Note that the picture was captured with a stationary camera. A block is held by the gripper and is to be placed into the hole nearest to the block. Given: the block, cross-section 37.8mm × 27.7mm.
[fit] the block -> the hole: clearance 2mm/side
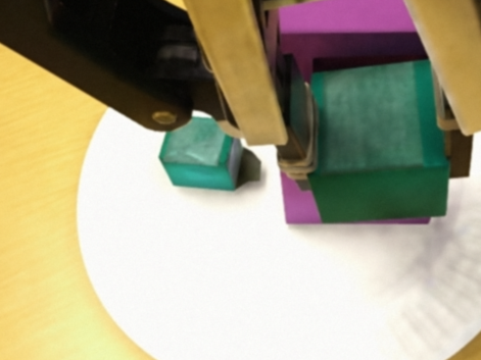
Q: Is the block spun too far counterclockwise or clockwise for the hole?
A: Counterclockwise
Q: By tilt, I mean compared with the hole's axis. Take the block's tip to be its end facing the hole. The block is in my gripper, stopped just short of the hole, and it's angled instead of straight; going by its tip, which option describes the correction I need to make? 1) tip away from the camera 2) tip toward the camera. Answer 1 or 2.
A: 2
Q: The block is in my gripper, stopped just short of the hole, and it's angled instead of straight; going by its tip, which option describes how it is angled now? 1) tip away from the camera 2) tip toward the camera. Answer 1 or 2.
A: 1
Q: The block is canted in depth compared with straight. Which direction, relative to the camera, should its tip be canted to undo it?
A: Toward the camera
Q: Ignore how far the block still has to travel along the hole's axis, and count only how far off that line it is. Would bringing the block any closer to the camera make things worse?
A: Yes
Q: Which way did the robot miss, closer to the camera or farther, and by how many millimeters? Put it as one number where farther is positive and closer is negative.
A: -2 mm
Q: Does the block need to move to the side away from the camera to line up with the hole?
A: Yes
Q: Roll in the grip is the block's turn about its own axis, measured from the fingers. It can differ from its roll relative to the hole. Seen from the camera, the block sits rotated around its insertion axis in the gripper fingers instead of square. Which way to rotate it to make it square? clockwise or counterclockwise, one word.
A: counterclockwise
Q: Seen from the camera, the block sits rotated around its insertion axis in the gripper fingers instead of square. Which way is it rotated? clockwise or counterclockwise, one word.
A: clockwise
